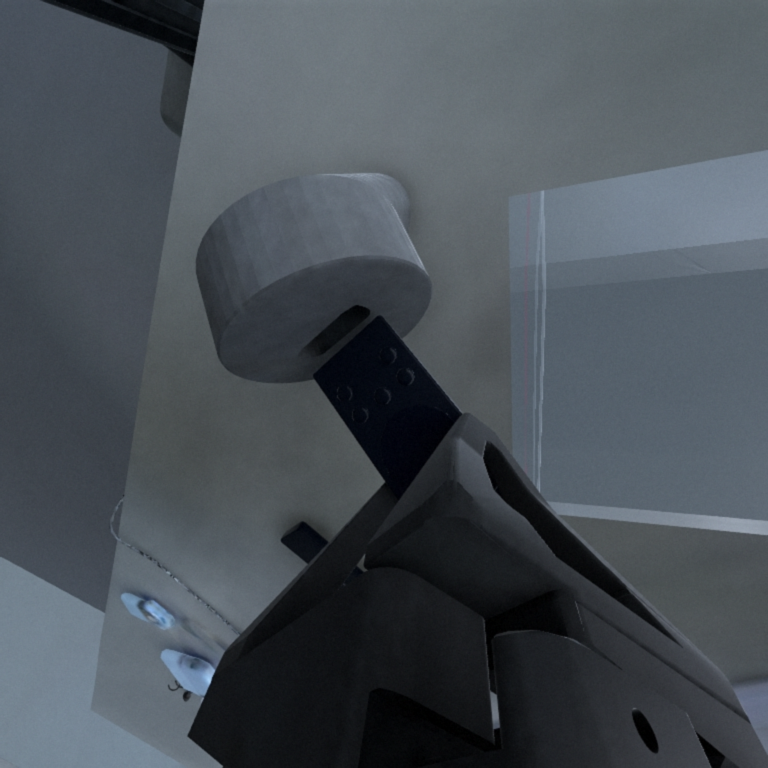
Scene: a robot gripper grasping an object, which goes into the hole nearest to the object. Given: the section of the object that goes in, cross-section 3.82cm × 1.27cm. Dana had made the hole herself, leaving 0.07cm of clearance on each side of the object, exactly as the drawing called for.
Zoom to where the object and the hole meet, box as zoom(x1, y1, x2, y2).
zoom(230, 240, 500, 510)
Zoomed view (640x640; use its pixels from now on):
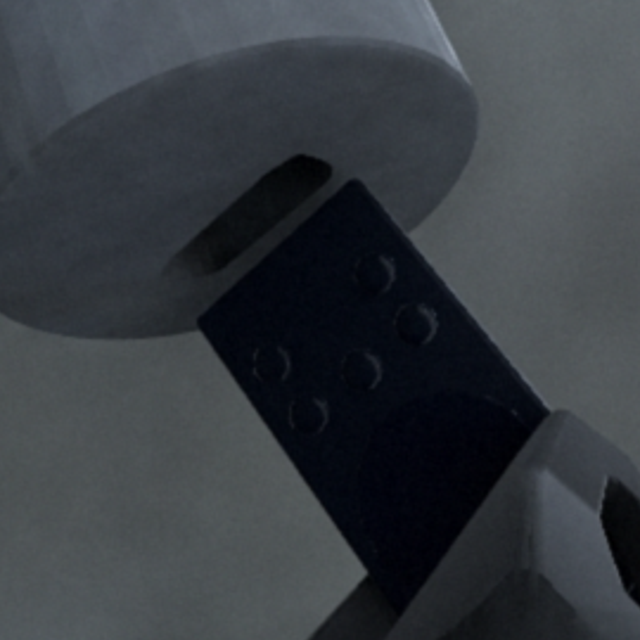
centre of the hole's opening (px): (245, 223)
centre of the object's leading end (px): (281, 253)
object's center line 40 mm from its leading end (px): (418, 433)
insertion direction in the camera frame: [-0.37, -0.89, 0.29]
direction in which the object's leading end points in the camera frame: [-0.58, -0.76, 0.28]
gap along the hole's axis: 8.0 mm
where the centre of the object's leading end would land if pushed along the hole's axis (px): (266, 215)

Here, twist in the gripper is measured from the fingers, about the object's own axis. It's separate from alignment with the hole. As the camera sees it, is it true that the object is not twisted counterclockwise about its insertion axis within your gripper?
Yes

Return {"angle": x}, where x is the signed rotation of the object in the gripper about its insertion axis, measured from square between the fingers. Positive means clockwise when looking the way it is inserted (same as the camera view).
{"angle": 18.5}

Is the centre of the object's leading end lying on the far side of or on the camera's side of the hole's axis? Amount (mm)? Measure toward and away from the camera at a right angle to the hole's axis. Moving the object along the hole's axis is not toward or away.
camera's side, 0.1 mm

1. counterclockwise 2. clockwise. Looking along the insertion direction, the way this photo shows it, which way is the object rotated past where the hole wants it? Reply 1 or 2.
2

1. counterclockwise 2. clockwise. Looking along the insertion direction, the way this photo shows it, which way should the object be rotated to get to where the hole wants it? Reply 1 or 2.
1

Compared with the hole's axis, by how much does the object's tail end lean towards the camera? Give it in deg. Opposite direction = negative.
0.8

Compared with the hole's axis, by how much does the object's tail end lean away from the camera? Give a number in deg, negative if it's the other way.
-0.8

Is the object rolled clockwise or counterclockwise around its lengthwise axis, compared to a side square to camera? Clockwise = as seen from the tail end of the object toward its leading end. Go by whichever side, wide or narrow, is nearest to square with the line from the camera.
counterclockwise

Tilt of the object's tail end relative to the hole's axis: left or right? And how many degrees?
right, 14.4 degrees

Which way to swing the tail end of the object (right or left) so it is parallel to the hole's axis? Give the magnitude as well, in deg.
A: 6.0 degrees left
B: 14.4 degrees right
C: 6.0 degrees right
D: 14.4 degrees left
D
